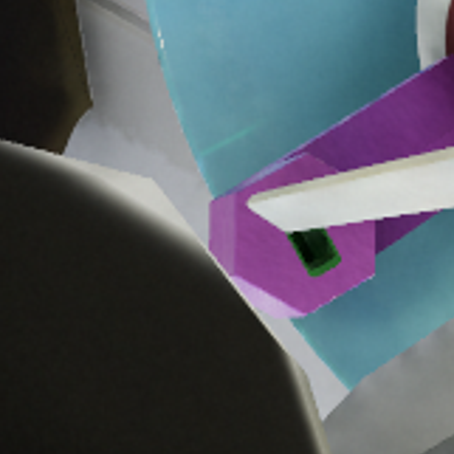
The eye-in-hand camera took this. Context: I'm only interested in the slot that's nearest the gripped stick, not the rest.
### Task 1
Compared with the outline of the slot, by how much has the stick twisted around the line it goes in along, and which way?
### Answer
Anticlockwise, 27°.
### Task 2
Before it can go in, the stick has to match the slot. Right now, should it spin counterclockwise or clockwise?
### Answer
clockwise
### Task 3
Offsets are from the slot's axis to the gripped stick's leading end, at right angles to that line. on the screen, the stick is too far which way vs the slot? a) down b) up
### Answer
b
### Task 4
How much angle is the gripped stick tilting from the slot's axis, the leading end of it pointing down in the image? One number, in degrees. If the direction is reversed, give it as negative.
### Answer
-1
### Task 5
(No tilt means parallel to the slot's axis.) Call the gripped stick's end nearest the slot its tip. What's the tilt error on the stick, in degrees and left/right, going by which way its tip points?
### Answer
2° left
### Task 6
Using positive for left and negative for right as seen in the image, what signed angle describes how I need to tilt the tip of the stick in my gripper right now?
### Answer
-2°
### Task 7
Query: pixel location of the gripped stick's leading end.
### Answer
[270, 213]
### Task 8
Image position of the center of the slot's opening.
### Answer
[306, 233]
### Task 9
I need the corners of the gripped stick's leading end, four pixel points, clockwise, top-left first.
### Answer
[252, 193], [295, 222], [288, 233], [244, 204]
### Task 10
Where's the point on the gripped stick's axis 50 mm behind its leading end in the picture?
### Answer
[412, 189]
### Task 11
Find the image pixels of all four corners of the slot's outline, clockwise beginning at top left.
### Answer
[276, 210], [302, 195], [337, 256], [310, 271]
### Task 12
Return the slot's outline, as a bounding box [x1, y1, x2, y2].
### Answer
[276, 195, 337, 271]
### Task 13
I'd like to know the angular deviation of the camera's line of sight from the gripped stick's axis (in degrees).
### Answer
12°
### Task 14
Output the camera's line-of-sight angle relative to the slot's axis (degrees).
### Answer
11°
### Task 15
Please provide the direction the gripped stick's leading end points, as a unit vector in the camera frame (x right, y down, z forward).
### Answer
[-0.38, 0.14, 0.92]
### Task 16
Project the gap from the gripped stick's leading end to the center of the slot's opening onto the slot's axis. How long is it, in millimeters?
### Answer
Can't tell exactly when looking along the axis: roughly 0 to 19 mm. A side view would help.
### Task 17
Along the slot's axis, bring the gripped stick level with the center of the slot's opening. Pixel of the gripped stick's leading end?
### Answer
[265, 215]
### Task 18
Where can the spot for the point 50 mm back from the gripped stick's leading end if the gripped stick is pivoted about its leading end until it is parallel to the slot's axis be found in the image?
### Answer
[389, 180]
